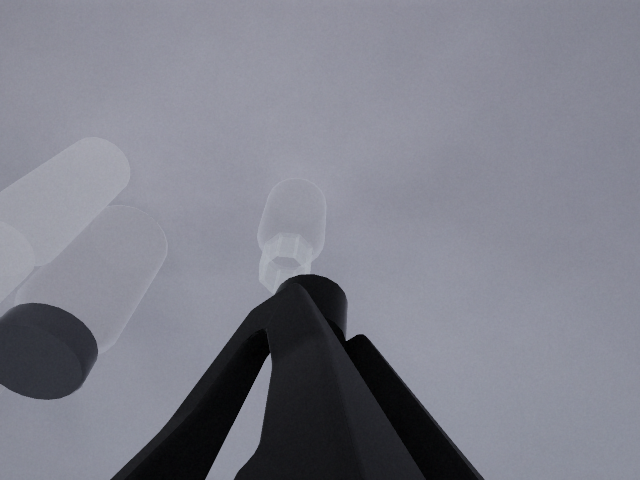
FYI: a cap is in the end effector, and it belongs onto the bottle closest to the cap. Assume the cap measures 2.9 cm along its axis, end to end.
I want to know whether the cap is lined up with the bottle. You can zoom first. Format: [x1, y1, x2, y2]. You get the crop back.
[230, 200, 410, 380]
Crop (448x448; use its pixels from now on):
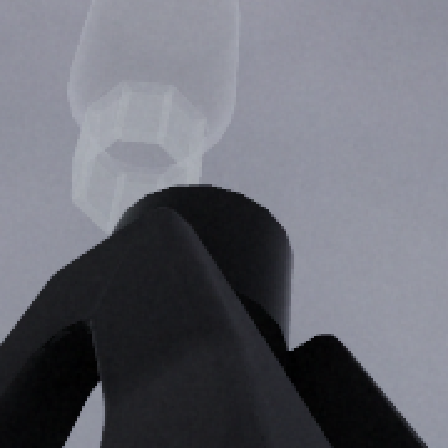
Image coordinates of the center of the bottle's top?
[134, 185]
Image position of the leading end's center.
[201, 255]
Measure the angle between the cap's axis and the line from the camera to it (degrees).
42°
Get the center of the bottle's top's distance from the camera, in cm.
12.5 cm
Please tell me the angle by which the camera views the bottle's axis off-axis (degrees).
34°
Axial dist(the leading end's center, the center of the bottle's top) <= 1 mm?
no
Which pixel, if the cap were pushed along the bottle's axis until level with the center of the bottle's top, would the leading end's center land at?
[204, 216]
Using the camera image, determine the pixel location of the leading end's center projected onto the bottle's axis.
[127, 223]
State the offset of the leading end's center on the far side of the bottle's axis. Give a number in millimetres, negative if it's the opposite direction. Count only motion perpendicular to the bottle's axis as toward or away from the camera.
2.8
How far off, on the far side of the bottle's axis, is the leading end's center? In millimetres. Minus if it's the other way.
2.8
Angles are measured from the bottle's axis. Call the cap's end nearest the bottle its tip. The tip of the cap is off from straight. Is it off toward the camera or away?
toward
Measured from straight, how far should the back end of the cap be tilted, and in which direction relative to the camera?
5°, toward the camera
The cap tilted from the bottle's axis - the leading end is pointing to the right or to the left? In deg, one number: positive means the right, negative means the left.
2
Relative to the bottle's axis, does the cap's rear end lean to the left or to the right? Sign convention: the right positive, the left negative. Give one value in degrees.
-2
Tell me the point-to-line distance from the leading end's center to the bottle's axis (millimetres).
8.2 mm
